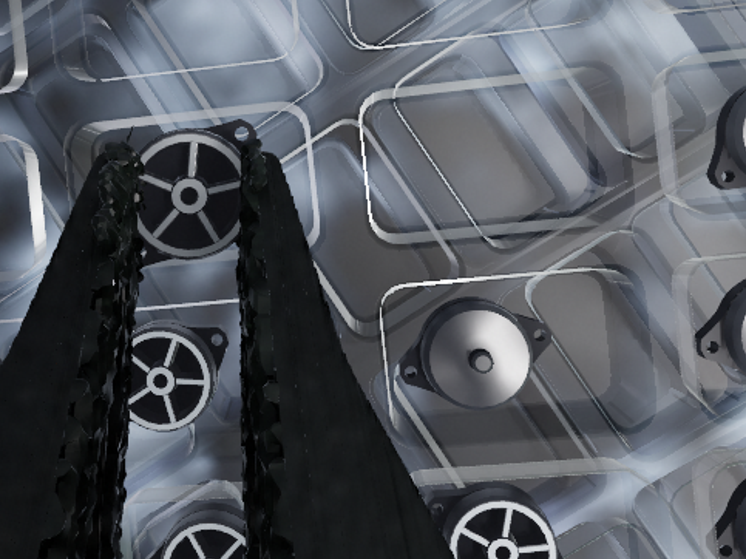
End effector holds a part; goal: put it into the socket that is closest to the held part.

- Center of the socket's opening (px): (192, 187)
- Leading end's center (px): (190, 191)
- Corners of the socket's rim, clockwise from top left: (64, 123), (307, 95), (324, 253), (80, 276)
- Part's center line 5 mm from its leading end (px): (189, 194)
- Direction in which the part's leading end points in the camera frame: [-0.03, -0.06, 1.00]
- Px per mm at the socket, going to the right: 5.8
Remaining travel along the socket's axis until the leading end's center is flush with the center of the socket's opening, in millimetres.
Hard to tell when looking along the axis: roughly 9 to 23 mm. A look from the side would settle it.
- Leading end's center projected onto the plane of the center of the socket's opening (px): (204, 188)
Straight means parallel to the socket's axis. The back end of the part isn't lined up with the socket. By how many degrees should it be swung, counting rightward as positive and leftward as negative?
-7°
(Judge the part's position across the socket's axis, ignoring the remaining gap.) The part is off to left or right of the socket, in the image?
Right
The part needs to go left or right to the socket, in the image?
Left
